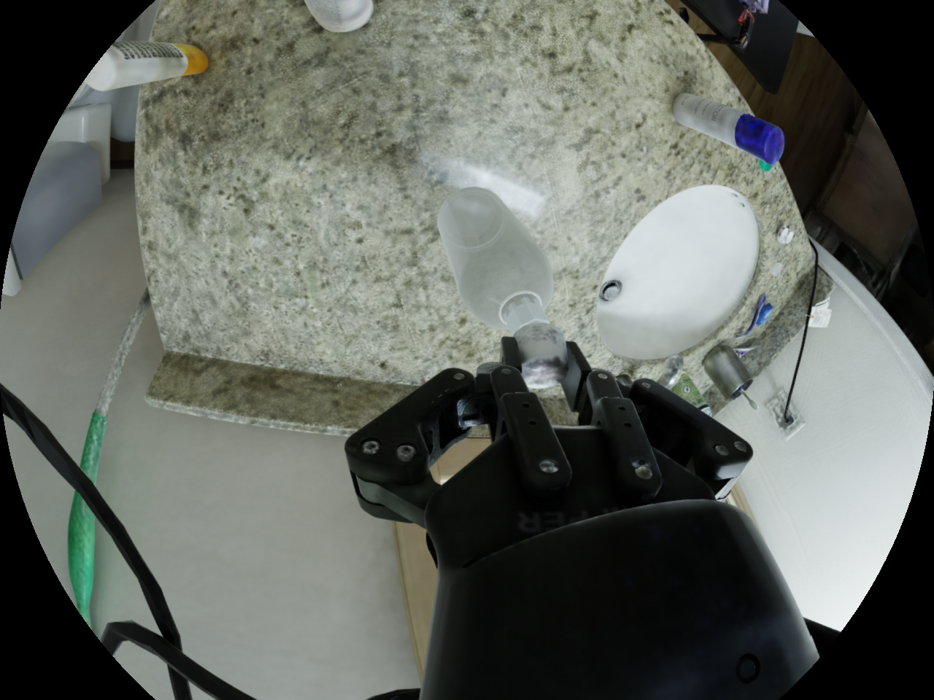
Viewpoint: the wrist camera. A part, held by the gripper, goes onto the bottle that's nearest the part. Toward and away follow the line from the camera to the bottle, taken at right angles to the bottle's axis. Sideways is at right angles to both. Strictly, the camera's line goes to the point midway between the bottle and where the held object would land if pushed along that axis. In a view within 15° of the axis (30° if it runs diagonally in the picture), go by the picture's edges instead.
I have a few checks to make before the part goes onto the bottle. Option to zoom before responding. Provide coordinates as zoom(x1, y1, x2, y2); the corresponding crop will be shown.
zoom(490, 290, 590, 390)
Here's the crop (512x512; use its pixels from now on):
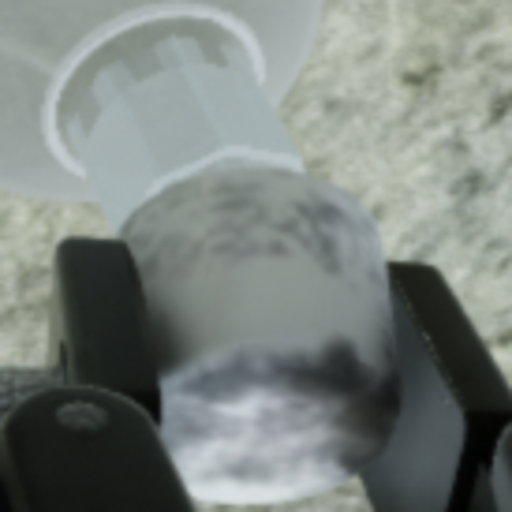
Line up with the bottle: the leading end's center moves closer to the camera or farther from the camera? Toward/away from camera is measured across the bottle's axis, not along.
Farther
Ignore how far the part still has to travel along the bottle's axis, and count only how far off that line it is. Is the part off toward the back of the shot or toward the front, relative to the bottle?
Toward the front
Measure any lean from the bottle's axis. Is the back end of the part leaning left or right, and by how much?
Left, 17°
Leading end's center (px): (246, 259)
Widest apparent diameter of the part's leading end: 272 px
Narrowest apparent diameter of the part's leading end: 171 px
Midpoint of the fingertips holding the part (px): (239, 328)
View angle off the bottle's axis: 49°
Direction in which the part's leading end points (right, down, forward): [0.07, -0.80, 0.60]
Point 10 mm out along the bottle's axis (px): (251, 290)
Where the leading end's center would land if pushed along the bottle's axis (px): (220, 206)
